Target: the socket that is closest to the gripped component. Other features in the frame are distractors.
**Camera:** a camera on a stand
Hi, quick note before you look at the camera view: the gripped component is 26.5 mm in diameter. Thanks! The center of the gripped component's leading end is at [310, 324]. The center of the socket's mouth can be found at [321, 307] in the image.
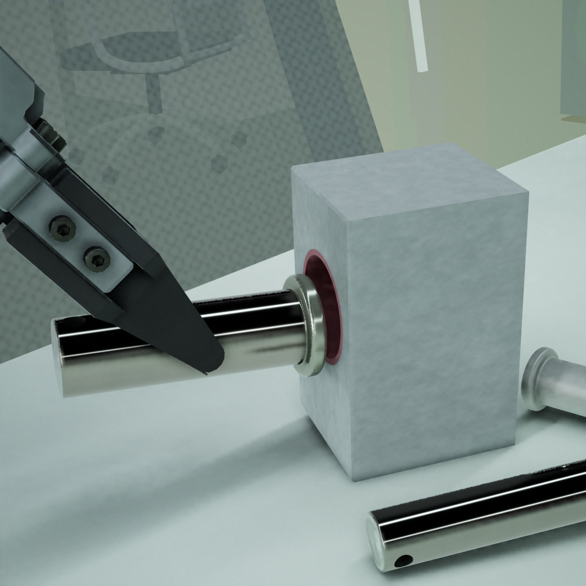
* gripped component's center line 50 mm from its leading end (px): [117, 350]
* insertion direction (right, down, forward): [0.95, -0.17, 0.27]
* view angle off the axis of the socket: 73°
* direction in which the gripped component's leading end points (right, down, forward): [0.95, -0.12, 0.29]
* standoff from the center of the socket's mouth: 3.3 mm
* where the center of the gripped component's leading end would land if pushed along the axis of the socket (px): [322, 321]
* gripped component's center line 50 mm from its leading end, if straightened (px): [118, 360]
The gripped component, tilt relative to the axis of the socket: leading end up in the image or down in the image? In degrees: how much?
down, 3°
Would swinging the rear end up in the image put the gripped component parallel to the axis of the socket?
no
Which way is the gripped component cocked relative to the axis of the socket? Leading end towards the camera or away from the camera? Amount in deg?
away, 1°
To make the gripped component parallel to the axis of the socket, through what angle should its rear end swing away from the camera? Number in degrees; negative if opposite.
1
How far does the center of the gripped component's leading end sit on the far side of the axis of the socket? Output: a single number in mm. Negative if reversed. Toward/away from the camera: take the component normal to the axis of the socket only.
1.8
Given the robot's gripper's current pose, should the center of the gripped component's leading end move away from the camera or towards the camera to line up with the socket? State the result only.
towards
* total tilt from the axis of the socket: 3°
